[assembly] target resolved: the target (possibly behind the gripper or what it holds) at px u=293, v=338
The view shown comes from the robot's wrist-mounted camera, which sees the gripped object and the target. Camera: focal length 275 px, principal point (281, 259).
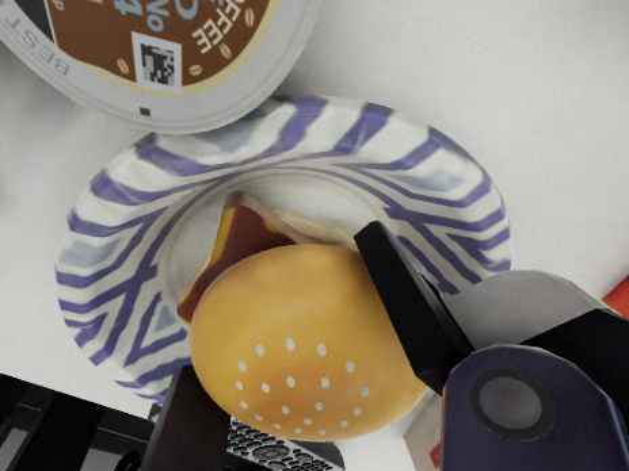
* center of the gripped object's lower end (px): (309, 343)
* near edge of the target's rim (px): (259, 150)
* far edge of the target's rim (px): (306, 415)
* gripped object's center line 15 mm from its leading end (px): (309, 386)
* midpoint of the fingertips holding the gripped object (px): (283, 311)
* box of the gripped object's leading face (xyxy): [196, 241, 428, 412]
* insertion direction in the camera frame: [-0.08, -0.62, 0.78]
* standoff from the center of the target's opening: 8.9 mm
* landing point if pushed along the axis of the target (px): (304, 321)
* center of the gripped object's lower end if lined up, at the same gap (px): (296, 361)
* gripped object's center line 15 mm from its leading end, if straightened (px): (317, 391)
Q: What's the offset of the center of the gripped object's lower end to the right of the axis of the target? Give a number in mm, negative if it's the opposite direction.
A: 5.0
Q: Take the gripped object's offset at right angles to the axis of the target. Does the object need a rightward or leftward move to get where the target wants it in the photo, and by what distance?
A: Leftward, 5.0 mm
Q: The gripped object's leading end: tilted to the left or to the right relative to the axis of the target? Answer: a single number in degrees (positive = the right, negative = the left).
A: 7
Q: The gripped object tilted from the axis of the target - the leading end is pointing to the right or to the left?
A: right
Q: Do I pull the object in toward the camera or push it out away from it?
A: Push it out away from the camera, 8.9 mm.
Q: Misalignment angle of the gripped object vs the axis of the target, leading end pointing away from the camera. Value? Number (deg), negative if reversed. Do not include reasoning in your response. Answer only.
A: 11
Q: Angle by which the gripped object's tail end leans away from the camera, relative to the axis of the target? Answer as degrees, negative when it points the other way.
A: -11
